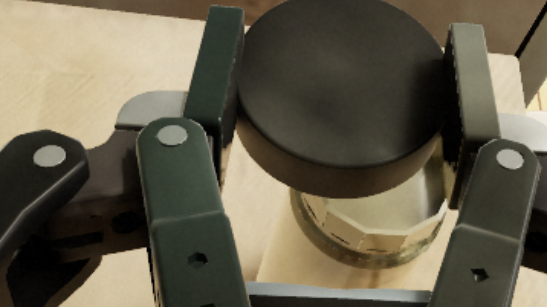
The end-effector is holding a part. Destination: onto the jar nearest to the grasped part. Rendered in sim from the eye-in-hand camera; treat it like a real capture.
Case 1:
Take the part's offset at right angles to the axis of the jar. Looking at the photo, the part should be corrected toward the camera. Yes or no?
No
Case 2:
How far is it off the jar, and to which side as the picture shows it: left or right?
15.5 mm to the left
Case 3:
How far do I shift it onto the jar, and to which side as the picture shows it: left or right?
15.5 mm to the right
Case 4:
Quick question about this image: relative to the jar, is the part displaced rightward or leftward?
It's displaced leftward.
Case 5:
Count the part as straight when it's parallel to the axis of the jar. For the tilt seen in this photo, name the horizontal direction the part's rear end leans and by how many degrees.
Left, 5°
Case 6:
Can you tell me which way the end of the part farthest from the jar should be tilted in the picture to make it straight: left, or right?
Right
